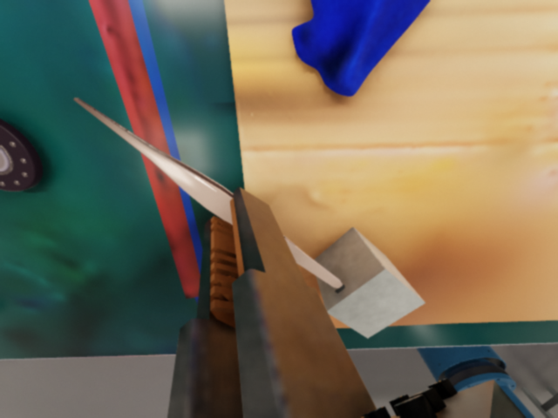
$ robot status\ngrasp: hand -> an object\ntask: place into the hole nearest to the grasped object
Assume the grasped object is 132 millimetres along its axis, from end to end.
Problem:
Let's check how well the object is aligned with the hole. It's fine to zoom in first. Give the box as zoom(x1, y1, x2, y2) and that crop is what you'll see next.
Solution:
zoom(280, 220, 380, 320)
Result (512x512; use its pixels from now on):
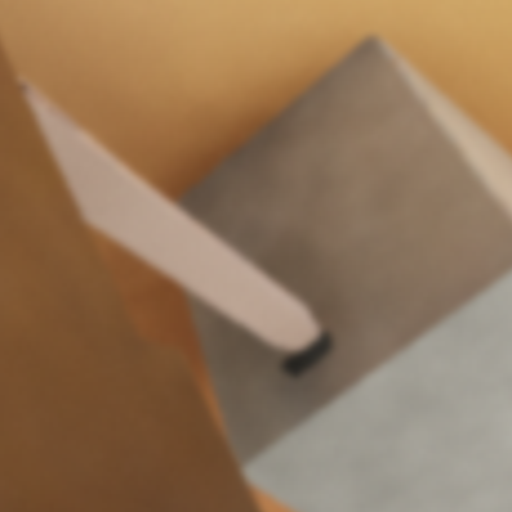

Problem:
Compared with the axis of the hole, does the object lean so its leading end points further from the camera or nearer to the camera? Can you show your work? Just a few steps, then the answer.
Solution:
If it were straight, the object would be seen about 46° from end-on
It's seen about 42° from end-on
Its rear end leans 46 - 42 = 4° nearer to the camera, so its leading end points further from the camera
Answer: Further

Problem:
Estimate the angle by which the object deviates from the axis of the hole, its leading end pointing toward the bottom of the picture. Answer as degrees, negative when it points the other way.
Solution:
0

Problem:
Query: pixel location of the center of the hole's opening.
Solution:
(306, 356)

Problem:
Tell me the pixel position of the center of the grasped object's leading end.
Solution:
(305, 337)

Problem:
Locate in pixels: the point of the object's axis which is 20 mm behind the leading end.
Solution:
(185, 250)

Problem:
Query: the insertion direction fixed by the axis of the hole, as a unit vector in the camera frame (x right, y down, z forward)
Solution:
[0.75, 0.59, 0.31]

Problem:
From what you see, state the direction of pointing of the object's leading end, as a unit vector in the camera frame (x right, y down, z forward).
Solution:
[0.73, 0.58, 0.36]

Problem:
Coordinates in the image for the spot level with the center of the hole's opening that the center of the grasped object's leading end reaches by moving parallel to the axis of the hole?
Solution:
(313, 343)
